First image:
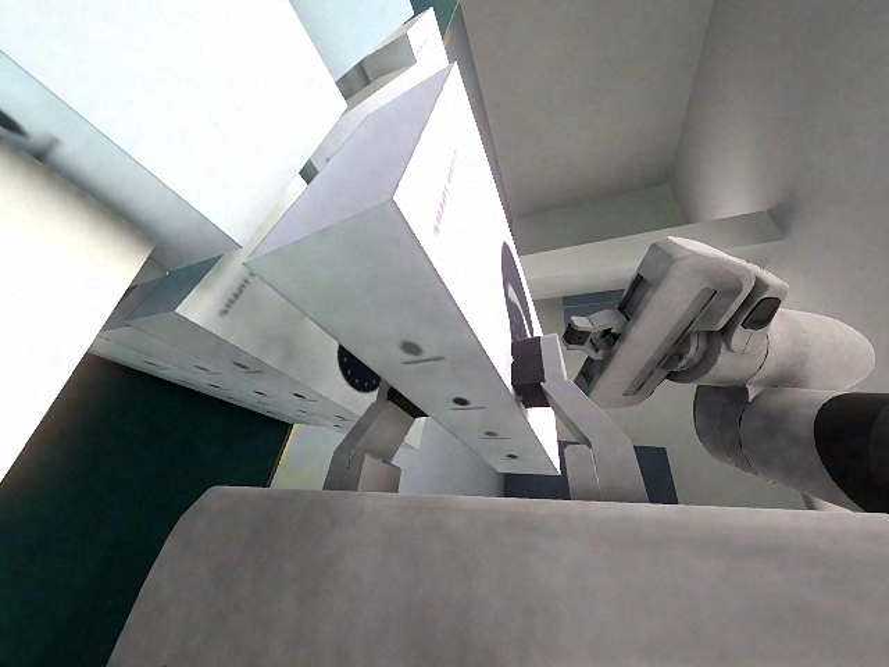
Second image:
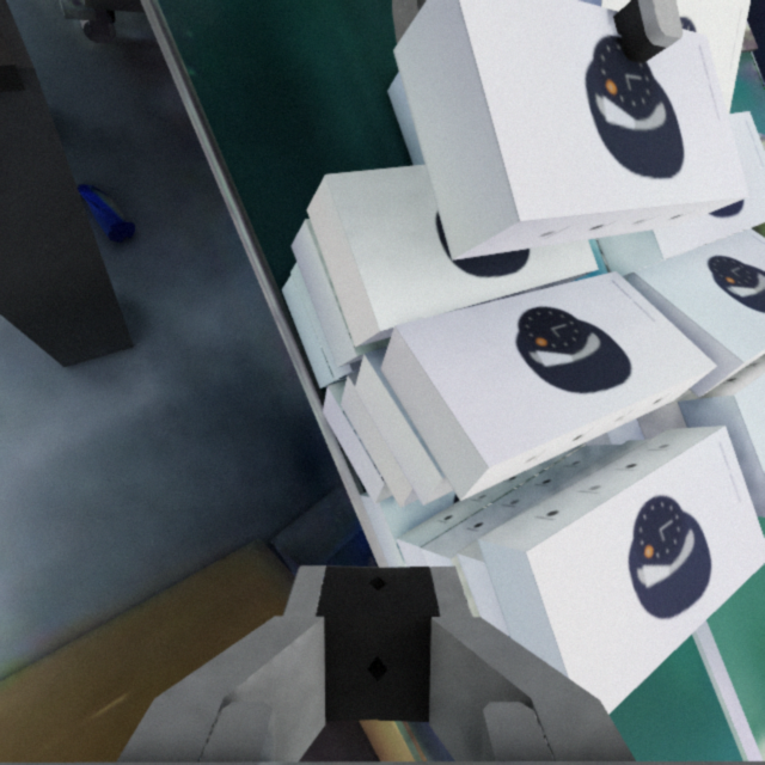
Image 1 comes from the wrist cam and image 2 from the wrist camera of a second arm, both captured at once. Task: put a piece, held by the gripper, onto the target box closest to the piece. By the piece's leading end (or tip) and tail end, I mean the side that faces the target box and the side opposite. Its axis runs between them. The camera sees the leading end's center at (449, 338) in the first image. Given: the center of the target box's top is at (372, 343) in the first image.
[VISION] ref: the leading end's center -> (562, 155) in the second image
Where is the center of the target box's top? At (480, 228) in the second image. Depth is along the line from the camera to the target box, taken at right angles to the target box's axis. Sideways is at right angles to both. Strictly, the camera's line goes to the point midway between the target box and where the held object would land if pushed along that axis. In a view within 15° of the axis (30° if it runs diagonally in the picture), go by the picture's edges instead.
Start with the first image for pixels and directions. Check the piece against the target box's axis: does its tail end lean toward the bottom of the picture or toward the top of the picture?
up
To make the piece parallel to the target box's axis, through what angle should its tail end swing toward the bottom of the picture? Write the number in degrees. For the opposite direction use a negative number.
4
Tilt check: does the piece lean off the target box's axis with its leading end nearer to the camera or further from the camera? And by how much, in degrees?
1° further
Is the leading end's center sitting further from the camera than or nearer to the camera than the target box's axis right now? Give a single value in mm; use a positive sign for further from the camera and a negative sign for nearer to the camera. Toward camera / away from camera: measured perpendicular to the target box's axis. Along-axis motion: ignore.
-12
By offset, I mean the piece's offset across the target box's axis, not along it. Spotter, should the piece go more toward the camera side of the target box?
No
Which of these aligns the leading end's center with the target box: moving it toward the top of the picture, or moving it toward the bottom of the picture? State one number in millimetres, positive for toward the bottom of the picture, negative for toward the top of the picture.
-1
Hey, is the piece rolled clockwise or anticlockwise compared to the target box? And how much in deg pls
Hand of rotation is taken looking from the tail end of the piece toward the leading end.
2° clockwise
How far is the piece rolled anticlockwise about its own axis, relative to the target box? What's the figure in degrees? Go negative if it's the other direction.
-2
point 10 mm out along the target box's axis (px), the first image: (386, 341)
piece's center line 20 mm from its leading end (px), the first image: (490, 331)
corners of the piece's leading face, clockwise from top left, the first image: (367, 115), (500, 356), (498, 472), (241, 264)
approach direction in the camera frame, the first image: [-0.91, 0.08, 0.40]
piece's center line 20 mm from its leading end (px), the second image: (602, 129)
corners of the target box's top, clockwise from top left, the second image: (324, 173), (556, 150), (598, 269), (379, 332)
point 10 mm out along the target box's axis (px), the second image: (492, 219)
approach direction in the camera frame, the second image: [-0.41, 0.15, 0.90]
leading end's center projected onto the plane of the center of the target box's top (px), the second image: (488, 213)
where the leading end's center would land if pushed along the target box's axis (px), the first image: (358, 346)
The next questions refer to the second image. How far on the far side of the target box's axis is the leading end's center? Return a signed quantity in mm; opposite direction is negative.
11
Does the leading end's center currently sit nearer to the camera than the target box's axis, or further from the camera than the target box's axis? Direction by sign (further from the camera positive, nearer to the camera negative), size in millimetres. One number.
11
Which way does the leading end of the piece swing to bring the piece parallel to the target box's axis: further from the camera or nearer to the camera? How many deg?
2° further
